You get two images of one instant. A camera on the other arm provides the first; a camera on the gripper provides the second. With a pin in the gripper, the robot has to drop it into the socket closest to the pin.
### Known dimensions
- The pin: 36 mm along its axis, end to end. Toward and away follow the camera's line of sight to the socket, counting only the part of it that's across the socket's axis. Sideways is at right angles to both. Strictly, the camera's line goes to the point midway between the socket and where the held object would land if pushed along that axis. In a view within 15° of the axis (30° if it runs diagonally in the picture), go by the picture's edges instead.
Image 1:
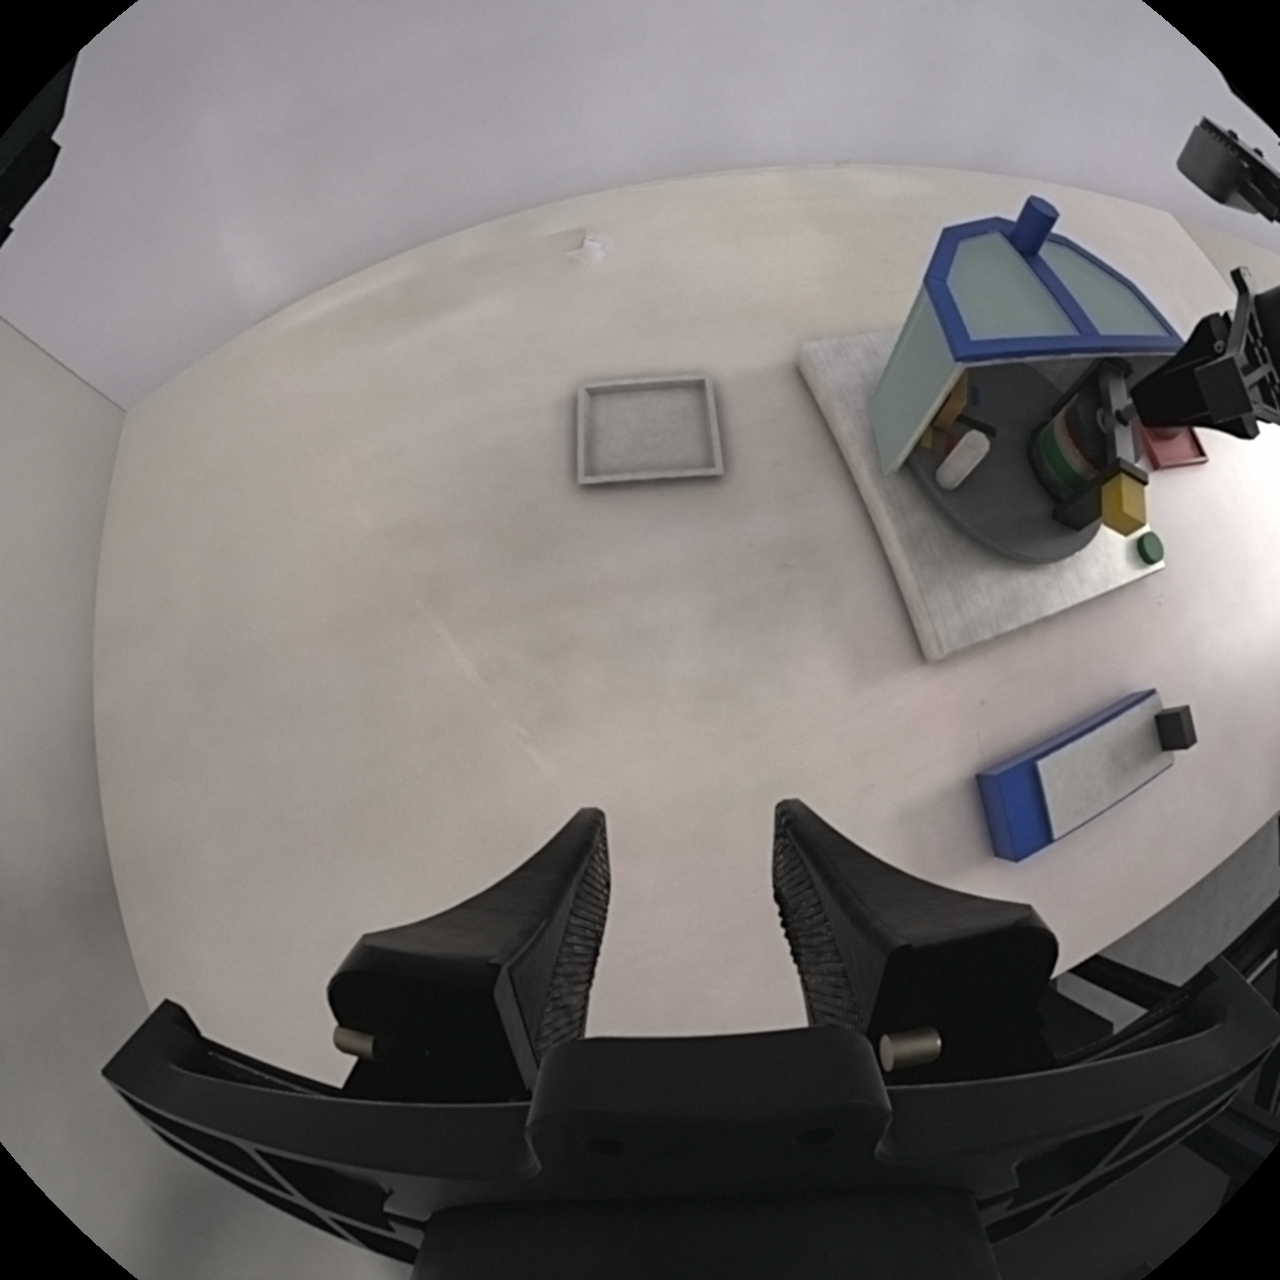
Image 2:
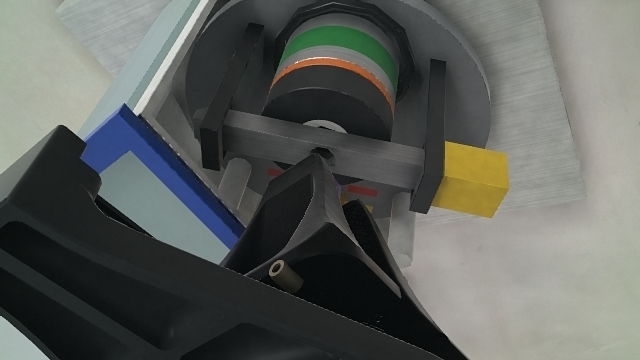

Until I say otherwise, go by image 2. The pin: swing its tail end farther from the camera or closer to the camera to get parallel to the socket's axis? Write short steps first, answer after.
If it were straight, the pin would be seen about 47° from end-on
It's seen about 40° from end-on
Its tail end leans 47 - 40 = 7° closer to the camera, so its leading end points farther from the camera
Answer: Farther
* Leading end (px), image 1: (1124, 416)
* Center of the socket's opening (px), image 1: (1121, 417)
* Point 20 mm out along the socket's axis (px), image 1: (1141, 399)
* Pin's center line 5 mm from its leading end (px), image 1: (1130, 412)
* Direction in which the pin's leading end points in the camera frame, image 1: [-0.03, 0.11, 0.99]
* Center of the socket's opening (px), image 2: (321, 158)
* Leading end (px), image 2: (320, 162)
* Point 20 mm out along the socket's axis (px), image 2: (311, 198)
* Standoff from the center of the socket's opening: 2.3 mm
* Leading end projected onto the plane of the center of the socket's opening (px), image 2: (321, 157)
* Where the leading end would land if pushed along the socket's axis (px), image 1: (1122, 418)
